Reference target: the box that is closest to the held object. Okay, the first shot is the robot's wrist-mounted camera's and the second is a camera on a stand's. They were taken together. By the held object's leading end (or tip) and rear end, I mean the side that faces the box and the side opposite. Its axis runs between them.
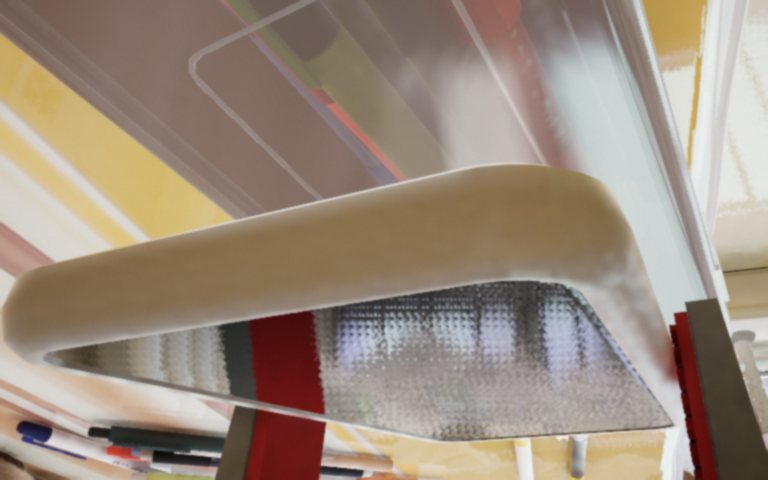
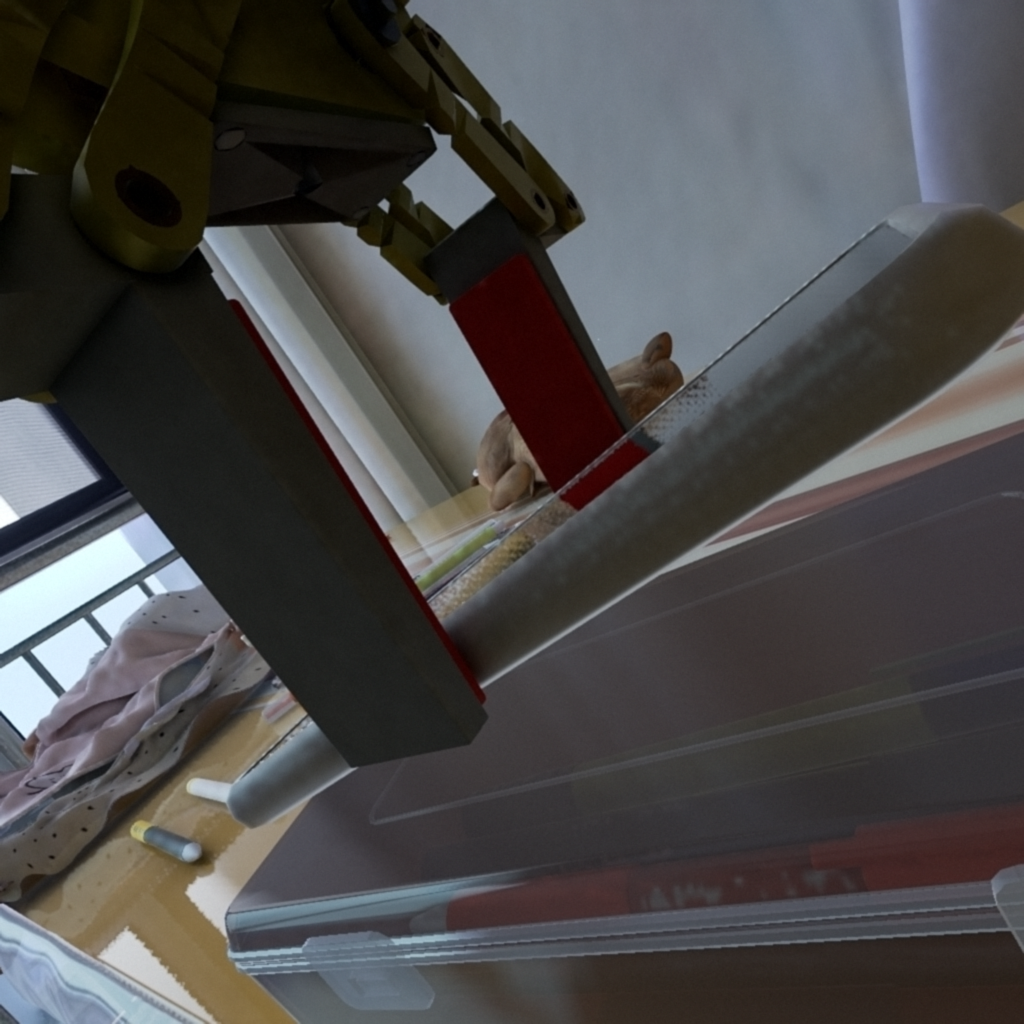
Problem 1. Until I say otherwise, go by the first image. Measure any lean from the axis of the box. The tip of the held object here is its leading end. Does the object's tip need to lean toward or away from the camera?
It needs to lean away from the camera.
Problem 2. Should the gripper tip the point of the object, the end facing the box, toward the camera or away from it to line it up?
Away from it
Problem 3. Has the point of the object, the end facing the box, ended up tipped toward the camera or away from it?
Toward the camera
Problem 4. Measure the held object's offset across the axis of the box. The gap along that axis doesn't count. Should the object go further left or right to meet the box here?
right
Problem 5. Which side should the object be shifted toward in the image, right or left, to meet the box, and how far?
Right, 2 mm
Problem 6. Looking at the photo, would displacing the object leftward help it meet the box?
No
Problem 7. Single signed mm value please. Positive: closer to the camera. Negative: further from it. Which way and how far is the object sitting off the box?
-11
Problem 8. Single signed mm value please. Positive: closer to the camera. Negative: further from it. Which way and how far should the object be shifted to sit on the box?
11
